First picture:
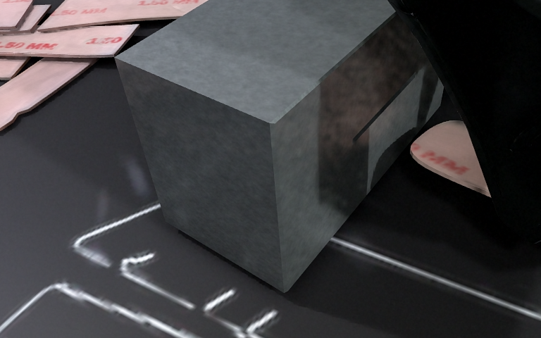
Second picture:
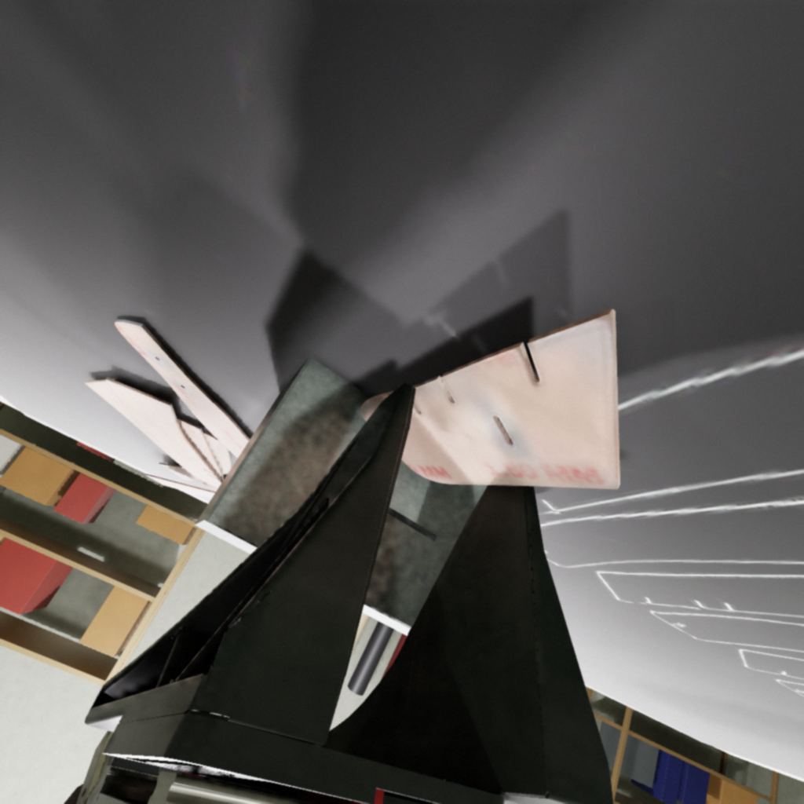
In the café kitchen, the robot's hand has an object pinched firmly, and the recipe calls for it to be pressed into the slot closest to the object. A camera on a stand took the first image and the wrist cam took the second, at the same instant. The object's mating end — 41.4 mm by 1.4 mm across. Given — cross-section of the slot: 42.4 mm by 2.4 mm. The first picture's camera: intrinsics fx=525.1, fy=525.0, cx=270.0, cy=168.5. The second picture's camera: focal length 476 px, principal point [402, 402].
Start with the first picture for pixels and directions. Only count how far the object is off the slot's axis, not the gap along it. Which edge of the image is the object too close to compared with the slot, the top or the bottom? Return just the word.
bottom
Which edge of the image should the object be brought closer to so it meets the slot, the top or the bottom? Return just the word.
top
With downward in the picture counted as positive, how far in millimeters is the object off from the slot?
+4.8 mm
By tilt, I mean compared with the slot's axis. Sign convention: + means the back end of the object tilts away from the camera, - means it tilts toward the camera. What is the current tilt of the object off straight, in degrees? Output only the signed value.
-4
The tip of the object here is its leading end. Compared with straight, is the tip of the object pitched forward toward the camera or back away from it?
The tip is pitched back away from the camera.
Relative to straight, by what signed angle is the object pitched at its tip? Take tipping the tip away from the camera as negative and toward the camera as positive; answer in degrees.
-4°
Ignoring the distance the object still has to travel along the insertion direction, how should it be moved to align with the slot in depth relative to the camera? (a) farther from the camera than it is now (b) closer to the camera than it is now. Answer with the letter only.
b
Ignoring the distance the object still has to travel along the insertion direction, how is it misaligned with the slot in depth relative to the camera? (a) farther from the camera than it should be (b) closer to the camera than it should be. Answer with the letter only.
a
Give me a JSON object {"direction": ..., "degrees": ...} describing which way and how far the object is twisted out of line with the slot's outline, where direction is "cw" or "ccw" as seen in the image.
{"direction": "cw", "degrees": 12}
